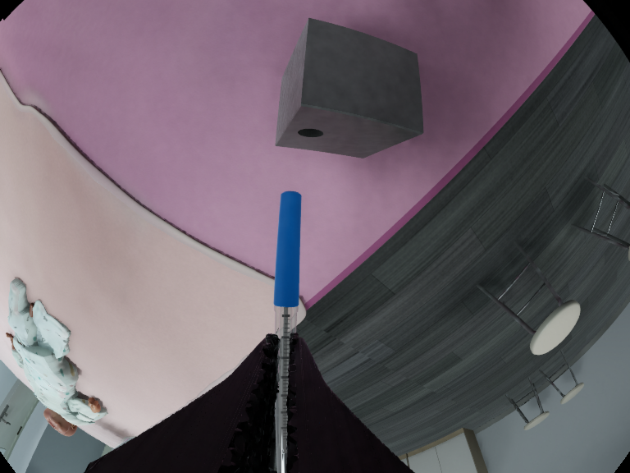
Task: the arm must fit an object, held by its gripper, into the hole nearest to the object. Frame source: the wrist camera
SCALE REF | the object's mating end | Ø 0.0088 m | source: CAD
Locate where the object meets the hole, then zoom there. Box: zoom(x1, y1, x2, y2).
zoom(170, 90, 380, 300)
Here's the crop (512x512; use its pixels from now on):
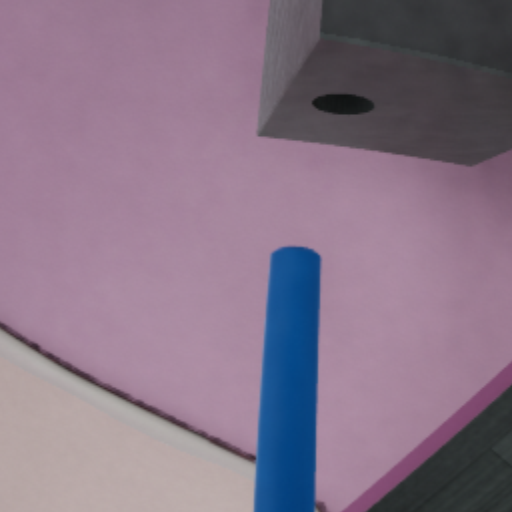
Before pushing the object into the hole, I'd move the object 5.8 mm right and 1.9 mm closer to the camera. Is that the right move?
No. Swing the object's tail end 9° farther from the camera, pivoting on its leading end. Then make that move, and push it straight in.
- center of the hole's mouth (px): [343, 104]
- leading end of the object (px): [296, 251]
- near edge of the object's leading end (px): [295, 244]
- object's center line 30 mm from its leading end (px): [286, 451]
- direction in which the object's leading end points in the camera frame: [0.04, -0.99, 0.10]
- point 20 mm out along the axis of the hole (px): [335, 230]
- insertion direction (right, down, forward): [0.05, -1.00, -0.05]
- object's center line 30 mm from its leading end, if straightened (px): [286, 447]
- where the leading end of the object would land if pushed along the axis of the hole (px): [305, 106]
